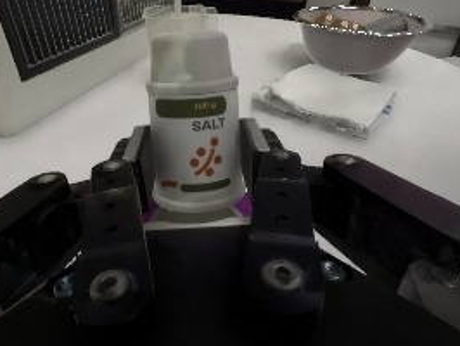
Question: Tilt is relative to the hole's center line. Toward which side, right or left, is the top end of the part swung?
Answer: left
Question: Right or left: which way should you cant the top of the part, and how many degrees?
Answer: Right, 5 degrees
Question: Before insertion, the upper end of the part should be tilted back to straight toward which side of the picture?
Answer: Right
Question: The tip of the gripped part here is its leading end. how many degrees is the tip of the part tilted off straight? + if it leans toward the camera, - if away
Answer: +15°
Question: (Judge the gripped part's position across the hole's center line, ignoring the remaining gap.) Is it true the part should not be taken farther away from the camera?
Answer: No
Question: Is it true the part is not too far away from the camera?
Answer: Yes
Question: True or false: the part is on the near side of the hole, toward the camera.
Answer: True
